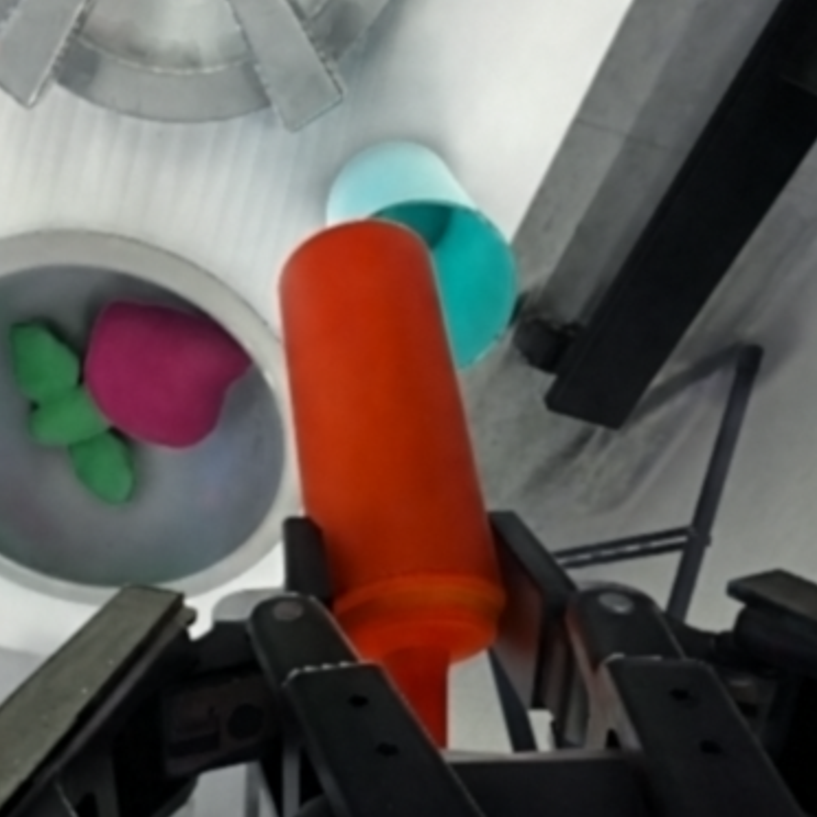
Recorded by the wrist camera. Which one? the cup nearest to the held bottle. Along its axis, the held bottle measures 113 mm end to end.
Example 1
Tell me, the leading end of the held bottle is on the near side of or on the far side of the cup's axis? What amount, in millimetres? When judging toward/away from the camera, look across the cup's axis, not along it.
13.5 mm to the near side

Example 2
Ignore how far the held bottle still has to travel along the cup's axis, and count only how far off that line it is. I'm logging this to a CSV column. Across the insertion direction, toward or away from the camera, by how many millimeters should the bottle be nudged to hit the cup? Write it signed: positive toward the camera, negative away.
-13.5

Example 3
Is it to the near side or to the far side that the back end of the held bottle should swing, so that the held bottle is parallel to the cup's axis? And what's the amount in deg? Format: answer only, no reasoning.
22° to the near side

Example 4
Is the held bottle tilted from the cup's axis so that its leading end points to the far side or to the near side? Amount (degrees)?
22° to the near side
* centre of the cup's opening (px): (415, 299)
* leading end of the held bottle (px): (353, 278)
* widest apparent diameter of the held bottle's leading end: 158 px
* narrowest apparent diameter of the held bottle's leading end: 112 px
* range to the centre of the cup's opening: 22.4 cm
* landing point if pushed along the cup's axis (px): (351, 262)
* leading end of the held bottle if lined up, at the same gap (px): (419, 316)
